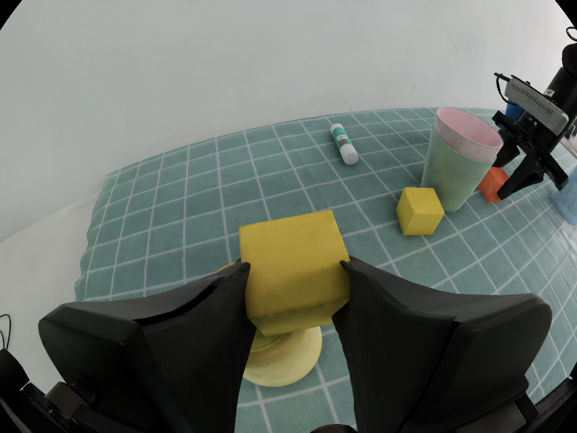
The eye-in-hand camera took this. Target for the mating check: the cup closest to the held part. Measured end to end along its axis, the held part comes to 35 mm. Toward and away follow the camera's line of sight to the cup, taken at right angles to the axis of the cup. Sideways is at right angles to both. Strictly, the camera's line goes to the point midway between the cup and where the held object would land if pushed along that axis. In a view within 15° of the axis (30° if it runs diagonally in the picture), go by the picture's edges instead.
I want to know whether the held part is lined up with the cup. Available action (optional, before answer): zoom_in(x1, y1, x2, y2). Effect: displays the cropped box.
zoom_in(90, 93, 430, 433)
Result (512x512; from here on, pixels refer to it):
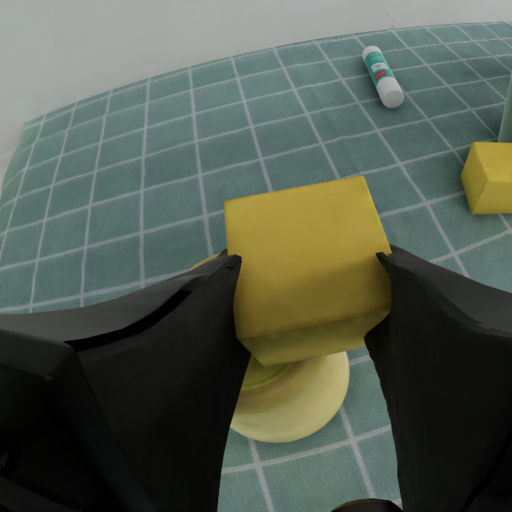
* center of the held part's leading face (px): x=312, y=301
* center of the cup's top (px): x=238, y=321
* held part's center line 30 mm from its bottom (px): x=308, y=258
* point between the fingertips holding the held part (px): x=316, y=278
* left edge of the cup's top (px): x=159, y=347
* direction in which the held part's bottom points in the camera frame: [0.06, 0.61, 0.79]
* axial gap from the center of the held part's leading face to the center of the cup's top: 4 mm
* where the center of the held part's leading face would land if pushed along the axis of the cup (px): x=312, y=306
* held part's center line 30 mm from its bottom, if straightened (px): x=306, y=253
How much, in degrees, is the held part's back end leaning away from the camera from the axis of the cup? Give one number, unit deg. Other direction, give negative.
-2.6
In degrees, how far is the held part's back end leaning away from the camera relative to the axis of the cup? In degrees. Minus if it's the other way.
-2.6
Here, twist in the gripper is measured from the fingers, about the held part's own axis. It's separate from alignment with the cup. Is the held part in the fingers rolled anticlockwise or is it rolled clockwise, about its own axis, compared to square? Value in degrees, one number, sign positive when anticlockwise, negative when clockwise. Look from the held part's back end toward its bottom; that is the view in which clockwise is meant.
11.0
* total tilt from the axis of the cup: 2.6°
